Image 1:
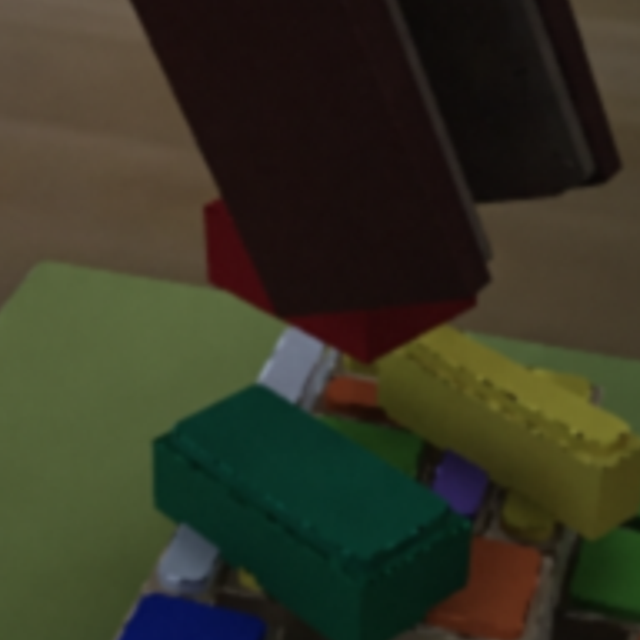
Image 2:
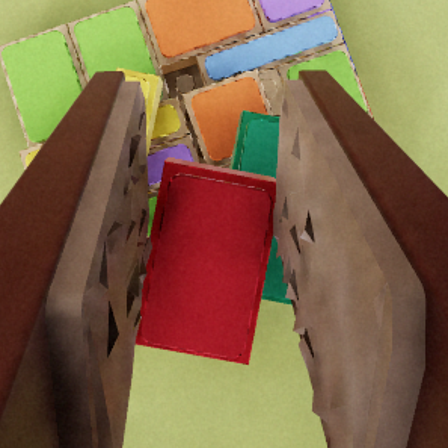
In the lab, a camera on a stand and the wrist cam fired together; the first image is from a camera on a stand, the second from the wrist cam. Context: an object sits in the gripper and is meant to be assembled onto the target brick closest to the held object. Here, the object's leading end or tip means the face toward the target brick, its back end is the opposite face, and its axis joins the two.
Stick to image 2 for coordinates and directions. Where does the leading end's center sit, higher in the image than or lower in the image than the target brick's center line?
lower
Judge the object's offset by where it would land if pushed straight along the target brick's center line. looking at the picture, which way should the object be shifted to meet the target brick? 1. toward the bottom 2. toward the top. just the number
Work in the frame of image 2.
2
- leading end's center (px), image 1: [338, 294]
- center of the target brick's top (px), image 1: [306, 464]
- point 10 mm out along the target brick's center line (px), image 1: [308, 386]
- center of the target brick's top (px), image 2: [271, 207]
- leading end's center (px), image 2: [205, 246]
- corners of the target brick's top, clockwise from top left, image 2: [248, 115], [325, 130], [295, 302], [216, 287]
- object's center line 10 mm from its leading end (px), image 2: [206, 263]
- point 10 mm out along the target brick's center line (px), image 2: [279, 213]
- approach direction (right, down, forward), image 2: [-0.03, 0.09, 1.00]
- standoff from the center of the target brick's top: 13.7 mm
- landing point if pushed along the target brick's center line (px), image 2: [205, 233]
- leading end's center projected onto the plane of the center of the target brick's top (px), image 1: [334, 399]
